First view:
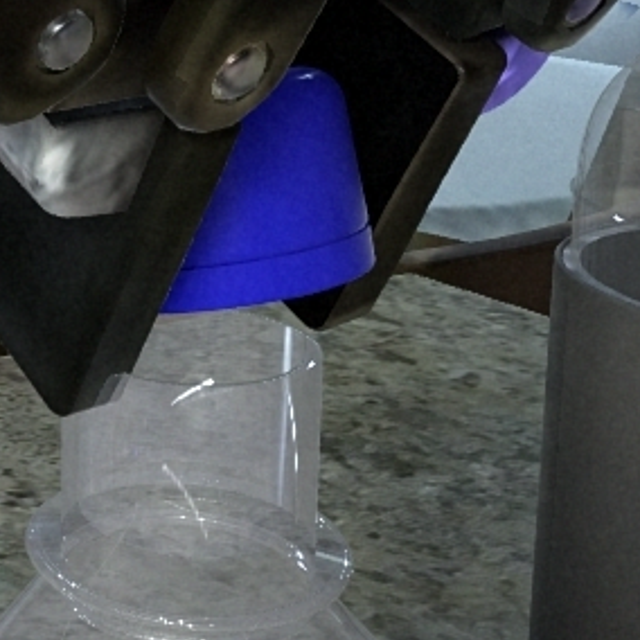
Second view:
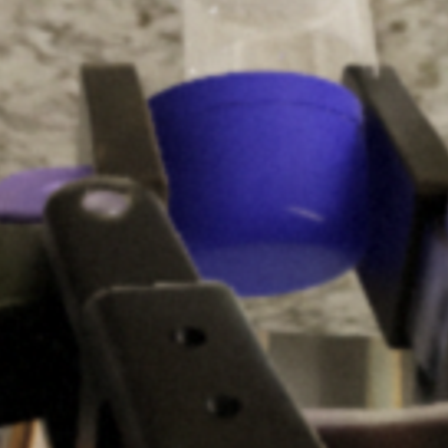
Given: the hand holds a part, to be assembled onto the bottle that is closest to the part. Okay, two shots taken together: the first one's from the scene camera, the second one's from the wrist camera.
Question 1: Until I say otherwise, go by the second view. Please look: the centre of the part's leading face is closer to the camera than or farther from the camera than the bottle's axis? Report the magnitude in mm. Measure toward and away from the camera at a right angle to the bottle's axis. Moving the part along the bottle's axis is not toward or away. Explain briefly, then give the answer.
The second view: leading end at (244, 121), bottle at (282, 84)
The first view: leading end at (221, 280), bottle at (190, 343)
Let g be the gap along the axis, d the offset away from the second view's camera, and s the offset to the right in the second view
s ≈ -5.1 mm
In the second view it looks 4.3 mm out along the axis: 0.8 g + 0.6 d + 0.01 s = 4.3
In the first view it looks 2.9 mm across the axis (right is positive): -0.82 d - 0.57 s = 2.9
Solving: g = 5.4 mm, d = 0.0 mm
Answer: 0.0 mm
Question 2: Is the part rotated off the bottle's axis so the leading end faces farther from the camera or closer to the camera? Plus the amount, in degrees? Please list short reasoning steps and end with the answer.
If it were straight, the part would be seen about 55° from end-on
It's seen about 66° from end-on
Its back end leans 66 - 55 = 11° farther from the camera, so its leading end points closer to the camera
Answer: Closer, 11 deg
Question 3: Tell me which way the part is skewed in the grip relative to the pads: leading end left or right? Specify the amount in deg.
0 deg
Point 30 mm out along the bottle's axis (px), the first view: (197, 42)
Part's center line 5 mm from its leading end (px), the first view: (213, 231)
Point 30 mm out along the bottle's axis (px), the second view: (295, 290)
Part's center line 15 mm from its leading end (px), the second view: (251, 233)
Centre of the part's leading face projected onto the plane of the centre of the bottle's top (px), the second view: (242, 87)
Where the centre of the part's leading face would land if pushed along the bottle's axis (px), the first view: (220, 331)
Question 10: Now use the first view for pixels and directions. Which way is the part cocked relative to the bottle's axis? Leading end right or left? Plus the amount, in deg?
Right, 10 deg
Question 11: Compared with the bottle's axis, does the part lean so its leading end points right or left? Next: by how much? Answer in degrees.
Right, 10 deg
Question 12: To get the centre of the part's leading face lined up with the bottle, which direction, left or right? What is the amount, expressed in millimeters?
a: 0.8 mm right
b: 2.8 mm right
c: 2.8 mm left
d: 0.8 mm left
c
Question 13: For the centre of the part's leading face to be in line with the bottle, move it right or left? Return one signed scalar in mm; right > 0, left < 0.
-2.8
